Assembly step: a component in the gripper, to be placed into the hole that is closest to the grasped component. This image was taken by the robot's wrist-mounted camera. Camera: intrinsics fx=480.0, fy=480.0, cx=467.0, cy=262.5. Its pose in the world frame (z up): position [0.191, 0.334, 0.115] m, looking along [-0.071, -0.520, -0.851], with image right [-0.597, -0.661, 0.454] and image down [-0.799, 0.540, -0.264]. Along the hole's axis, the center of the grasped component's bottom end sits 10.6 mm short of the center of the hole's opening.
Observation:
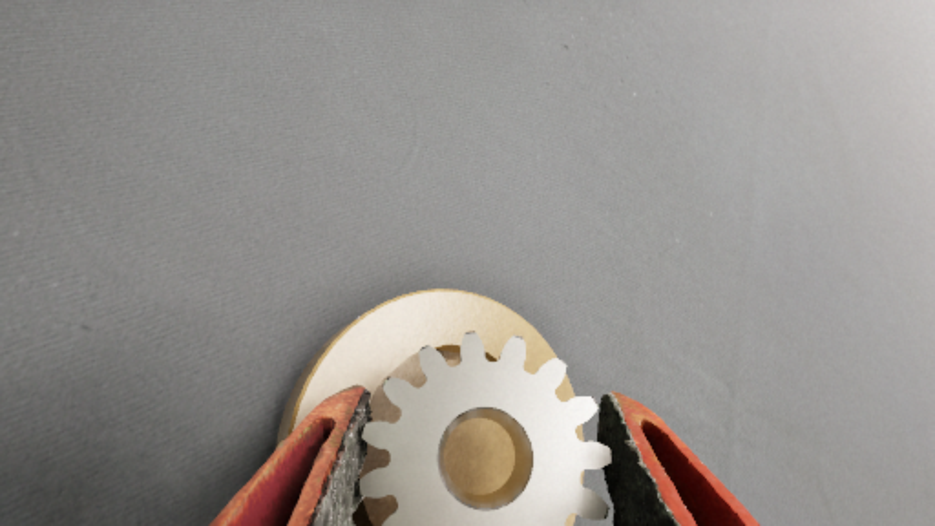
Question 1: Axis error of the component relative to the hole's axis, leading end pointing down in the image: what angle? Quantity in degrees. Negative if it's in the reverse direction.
0
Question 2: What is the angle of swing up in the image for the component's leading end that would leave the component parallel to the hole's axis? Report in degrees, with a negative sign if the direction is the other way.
0
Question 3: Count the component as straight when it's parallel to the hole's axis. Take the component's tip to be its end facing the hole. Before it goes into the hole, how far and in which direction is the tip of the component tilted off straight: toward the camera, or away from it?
26° away from the camera
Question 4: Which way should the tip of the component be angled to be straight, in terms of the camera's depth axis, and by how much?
Toward the camera, 26°
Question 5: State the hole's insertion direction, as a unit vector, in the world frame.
[0.00, 0.00, -1.00]
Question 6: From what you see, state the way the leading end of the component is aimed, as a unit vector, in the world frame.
[-0.35, -0.28, -0.90]
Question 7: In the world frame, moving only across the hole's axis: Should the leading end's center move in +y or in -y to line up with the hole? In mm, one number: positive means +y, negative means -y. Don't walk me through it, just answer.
0
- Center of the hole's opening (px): (457, 448)
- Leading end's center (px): (479, 455)
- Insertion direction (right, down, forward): [-0.45, 0.26, 0.85]
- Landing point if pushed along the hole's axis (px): (457, 451)
